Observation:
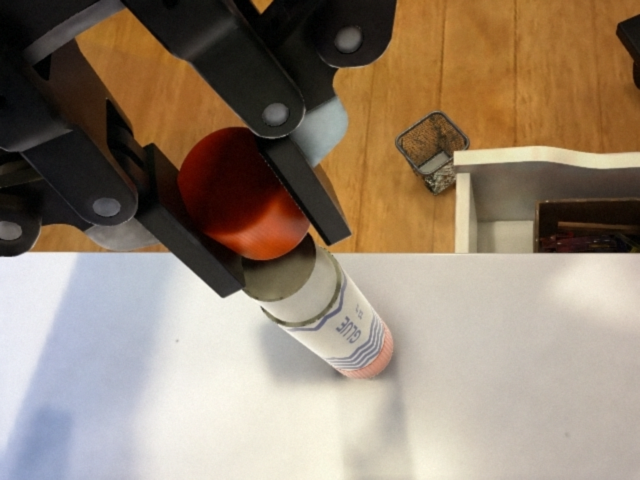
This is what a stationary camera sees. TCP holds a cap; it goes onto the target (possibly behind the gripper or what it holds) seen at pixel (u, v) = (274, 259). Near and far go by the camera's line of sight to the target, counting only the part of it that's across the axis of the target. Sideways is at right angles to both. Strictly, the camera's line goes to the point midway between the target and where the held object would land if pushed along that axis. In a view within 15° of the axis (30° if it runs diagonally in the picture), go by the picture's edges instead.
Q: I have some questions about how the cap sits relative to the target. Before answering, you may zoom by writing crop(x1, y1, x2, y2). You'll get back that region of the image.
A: crop(190, 90, 450, 350)
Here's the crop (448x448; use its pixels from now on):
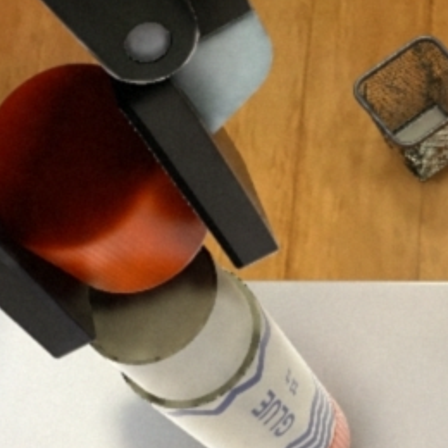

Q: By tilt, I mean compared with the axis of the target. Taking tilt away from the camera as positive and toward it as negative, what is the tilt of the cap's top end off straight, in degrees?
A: -6°

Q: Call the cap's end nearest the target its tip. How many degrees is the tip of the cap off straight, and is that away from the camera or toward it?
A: 6°, away from the camera

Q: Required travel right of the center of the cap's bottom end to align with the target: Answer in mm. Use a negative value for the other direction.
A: -7

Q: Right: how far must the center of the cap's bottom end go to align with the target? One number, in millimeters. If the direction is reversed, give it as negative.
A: -7

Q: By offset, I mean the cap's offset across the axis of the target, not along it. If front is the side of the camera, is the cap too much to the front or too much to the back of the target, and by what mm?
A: Too much to the back, 9 mm.

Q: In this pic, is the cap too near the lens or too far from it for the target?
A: Too far

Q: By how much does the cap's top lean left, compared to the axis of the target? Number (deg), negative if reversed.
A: 5

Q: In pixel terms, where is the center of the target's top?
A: (145, 292)

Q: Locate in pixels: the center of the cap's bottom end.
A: (131, 207)

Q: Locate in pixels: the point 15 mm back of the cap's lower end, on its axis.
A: (91, 175)

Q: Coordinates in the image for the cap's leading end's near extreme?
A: (187, 265)

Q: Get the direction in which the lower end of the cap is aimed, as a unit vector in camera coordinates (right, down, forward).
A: [0.30, 0.26, 0.92]

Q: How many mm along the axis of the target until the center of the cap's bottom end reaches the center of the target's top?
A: 7 mm

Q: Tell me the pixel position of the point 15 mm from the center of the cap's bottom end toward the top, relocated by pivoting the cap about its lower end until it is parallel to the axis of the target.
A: (91, 161)

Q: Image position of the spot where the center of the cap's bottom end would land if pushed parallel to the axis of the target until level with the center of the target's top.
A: (147, 225)
